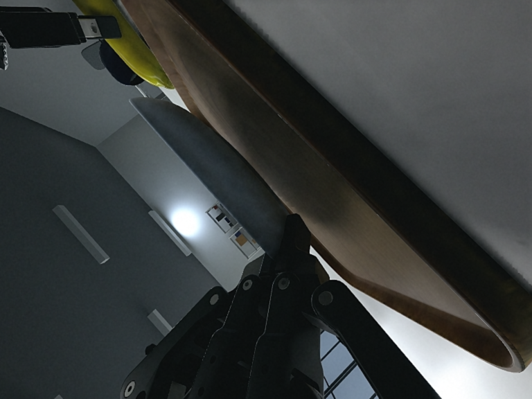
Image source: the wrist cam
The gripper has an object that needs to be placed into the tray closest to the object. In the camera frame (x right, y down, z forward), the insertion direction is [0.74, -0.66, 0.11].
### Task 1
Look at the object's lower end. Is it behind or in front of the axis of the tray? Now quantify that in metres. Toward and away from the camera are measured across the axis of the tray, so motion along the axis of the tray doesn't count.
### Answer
Hard to tell from this view: somewhere between 0.004 m in front and 0.016 m behind. I'd look again from closer, or from another side.
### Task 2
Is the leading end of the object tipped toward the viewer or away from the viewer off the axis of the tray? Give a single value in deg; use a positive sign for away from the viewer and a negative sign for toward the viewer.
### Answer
+2
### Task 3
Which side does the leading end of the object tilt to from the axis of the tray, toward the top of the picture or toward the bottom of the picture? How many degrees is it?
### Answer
up, 1°
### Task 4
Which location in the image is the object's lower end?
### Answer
[248, 181]
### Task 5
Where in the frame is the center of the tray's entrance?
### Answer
[261, 170]
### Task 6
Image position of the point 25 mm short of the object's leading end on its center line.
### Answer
[227, 199]
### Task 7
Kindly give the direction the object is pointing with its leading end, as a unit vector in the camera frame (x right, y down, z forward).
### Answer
[0.73, -0.67, 0.14]
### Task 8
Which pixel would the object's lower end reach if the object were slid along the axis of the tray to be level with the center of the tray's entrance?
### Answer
[260, 170]
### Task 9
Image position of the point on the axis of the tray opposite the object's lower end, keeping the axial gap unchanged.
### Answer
[249, 180]
